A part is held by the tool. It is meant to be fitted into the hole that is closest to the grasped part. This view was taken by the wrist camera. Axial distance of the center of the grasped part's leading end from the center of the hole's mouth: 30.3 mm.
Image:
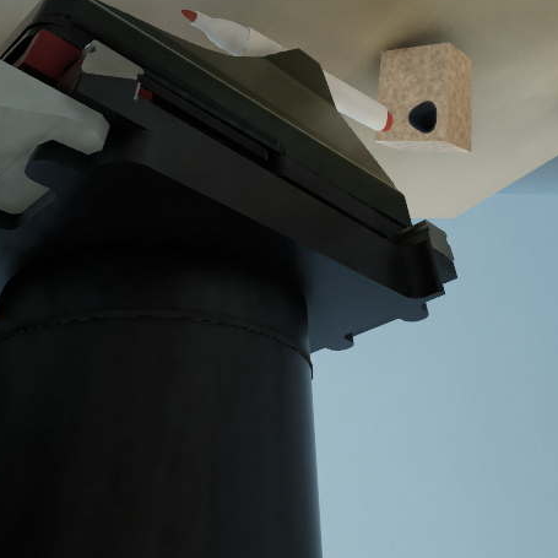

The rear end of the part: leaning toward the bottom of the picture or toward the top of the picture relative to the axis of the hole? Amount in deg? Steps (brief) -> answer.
Leading end at (385,122)
50 mm back along its center line: (317,84)
If it were straight, that would be at (319,94)
The difference has a component of 8.1 px toward the top of the picture
At about 2.41 px/mm, that's 8.1 / 2.41 = 3.4 mm
Its rear end leans asin(3.4 / 50) = 4° that way, so its leading end points toward the bottom of the picture
Final answer: 4 degrees up

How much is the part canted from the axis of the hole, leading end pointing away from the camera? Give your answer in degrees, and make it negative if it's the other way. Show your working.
If it were straight, the part would be seen about 35° from end-on
It's seen about 39° from end-on
Its rear end leans 39 - 35 = 4° further from the camera, so its leading end points nearer to the camera
Final answer: -4
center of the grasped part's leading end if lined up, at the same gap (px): (392,102)
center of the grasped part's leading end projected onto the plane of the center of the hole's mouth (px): (416,135)
